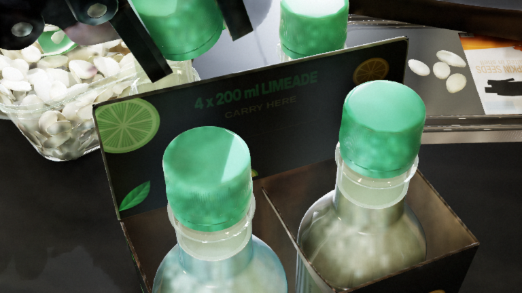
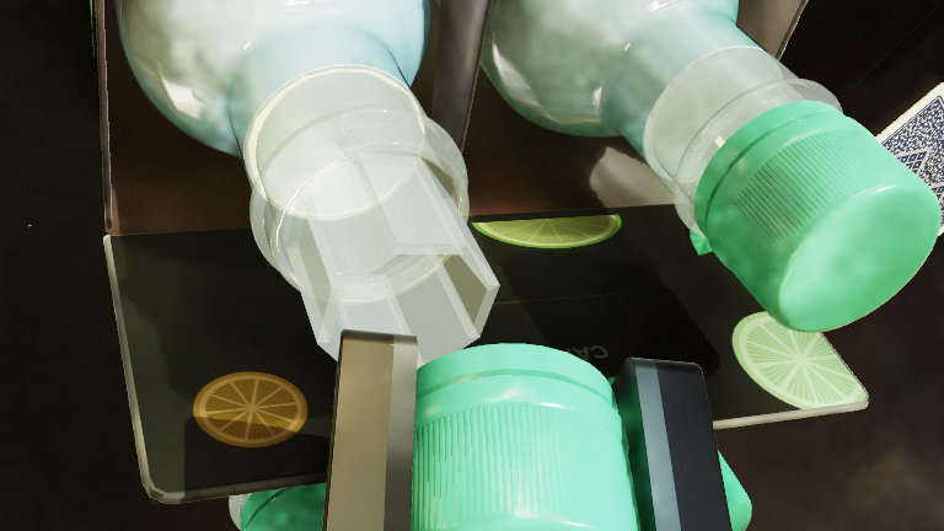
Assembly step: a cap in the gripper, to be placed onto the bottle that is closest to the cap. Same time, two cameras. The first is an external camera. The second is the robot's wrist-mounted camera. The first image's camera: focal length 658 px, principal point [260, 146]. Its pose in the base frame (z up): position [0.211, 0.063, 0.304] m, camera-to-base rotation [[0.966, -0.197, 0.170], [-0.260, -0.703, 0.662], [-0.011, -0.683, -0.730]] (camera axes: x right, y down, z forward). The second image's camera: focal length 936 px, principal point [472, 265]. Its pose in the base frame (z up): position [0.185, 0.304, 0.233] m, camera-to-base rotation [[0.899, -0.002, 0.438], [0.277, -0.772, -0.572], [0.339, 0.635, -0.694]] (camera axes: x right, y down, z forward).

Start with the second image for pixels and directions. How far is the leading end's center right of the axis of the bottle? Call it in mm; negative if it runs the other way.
4.2
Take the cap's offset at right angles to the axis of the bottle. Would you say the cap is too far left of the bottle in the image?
No
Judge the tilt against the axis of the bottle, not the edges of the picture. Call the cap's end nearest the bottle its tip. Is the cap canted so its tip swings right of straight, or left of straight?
Right
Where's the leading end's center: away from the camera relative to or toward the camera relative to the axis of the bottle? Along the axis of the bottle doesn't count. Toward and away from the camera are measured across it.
Away
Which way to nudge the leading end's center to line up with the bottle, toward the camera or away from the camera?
Toward
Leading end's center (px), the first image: [186, 31]
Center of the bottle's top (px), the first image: [160, 48]
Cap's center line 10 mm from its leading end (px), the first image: [176, 10]
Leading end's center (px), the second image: [500, 414]
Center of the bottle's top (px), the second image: [410, 314]
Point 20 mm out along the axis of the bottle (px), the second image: [474, 461]
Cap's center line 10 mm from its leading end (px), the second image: [507, 498]
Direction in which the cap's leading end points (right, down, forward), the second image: [-0.05, -0.72, 0.69]
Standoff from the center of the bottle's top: 9.7 mm
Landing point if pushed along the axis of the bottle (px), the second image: [469, 351]
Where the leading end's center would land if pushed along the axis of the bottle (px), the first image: [189, 54]
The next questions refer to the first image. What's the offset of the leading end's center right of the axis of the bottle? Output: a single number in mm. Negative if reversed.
9.3
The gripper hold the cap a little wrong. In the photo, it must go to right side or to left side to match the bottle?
Left side
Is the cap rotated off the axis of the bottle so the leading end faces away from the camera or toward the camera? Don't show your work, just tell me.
Away
